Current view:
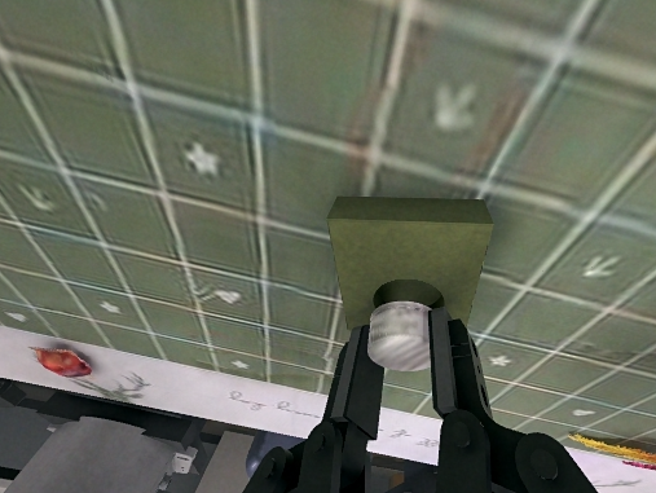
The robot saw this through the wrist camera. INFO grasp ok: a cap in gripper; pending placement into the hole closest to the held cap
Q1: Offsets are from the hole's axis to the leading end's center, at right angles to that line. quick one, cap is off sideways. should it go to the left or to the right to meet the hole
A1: to the right
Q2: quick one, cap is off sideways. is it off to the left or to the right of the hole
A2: to the left
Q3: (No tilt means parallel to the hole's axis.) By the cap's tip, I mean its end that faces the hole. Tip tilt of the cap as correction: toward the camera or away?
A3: As correction, the tip should be tilted 3° away from the camera.
